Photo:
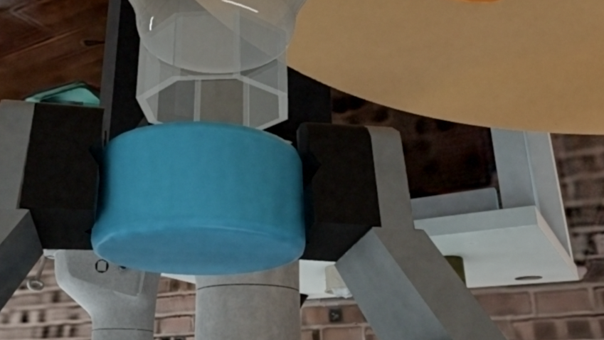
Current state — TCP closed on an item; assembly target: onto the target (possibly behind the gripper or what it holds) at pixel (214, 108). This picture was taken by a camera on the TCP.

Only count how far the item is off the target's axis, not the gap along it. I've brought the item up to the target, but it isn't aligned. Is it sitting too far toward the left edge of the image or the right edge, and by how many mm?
The left edge, 2 mm

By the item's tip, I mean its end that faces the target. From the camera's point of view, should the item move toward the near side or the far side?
Toward the far side.

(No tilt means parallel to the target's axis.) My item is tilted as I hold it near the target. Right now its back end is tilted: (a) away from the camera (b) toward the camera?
b

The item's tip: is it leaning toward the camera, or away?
away

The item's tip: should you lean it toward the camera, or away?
toward
